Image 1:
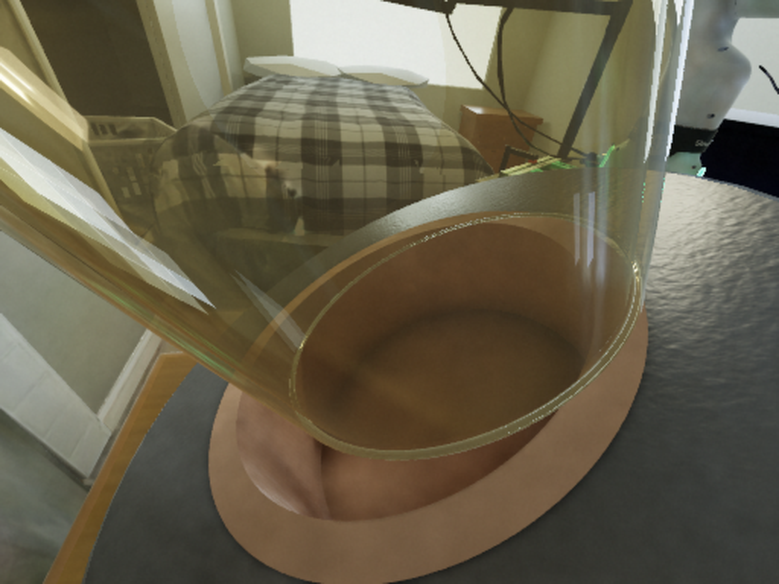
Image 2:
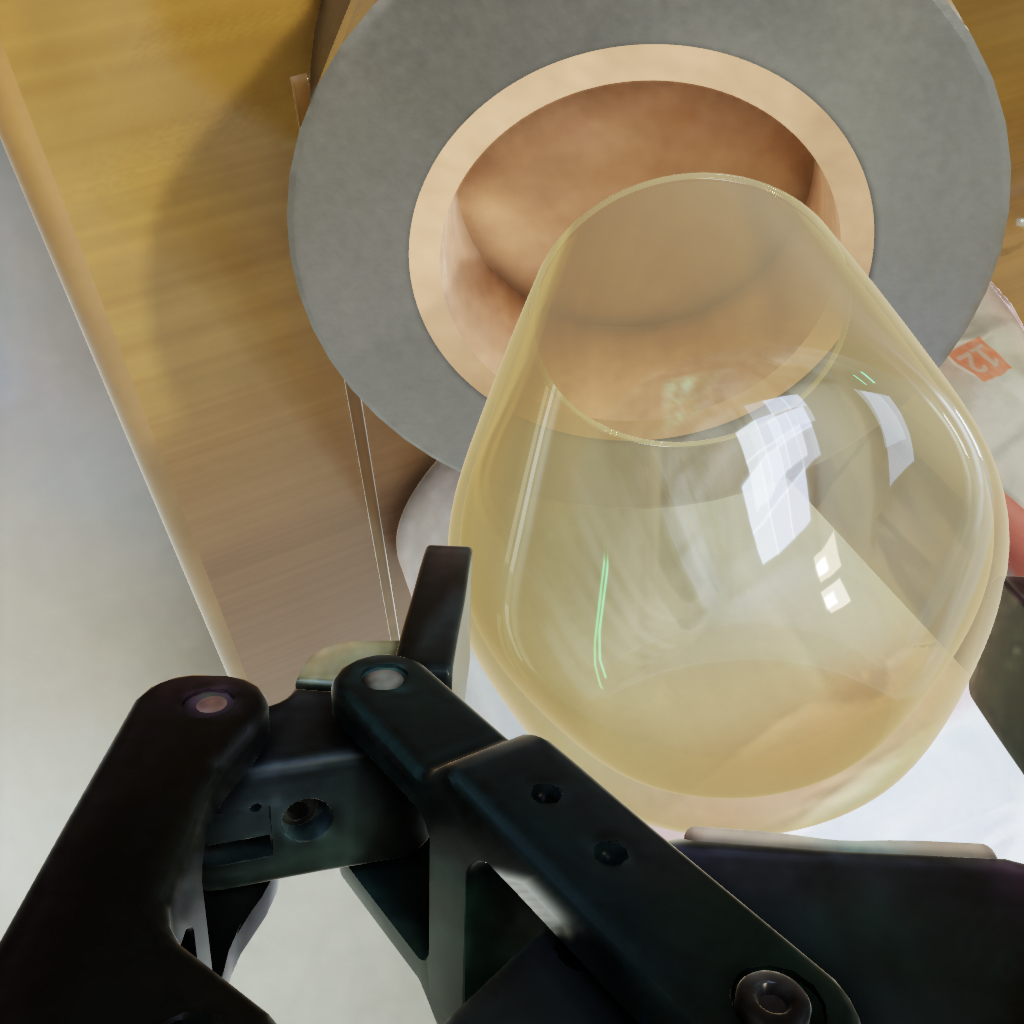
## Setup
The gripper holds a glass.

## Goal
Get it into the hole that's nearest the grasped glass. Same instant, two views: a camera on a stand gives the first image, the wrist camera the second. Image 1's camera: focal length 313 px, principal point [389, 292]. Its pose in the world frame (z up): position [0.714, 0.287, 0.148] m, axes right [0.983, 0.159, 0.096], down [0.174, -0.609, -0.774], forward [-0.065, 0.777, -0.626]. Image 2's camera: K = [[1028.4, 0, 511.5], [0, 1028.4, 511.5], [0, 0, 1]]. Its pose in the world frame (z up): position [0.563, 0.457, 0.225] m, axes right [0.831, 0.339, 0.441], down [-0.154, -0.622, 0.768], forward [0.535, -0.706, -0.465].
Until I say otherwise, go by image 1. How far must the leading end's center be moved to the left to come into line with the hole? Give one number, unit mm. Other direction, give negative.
11
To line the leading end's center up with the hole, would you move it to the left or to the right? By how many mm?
left, 11 mm
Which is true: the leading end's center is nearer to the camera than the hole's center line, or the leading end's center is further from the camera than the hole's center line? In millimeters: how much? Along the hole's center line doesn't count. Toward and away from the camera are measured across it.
nearer, 9 mm
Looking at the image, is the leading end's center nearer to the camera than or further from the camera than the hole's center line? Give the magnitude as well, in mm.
nearer, 9 mm
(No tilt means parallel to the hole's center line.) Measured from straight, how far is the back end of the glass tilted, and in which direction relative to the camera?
4°, away from the camera
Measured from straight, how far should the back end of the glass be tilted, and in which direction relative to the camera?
4°, toward the camera
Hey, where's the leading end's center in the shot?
[434, 299]
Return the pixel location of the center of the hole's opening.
[389, 317]
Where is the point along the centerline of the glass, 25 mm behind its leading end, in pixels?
[381, 189]
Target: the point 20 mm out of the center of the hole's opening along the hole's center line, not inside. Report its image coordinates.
[348, 251]
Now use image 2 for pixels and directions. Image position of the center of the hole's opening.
[636, 274]
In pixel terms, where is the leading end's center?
[686, 322]
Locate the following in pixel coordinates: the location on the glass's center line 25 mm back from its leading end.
[696, 391]
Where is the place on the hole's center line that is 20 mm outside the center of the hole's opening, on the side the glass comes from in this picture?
[639, 332]
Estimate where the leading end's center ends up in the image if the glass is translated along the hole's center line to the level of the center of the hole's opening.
[685, 308]
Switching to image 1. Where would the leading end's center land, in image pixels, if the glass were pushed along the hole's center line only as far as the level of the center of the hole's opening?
[442, 316]
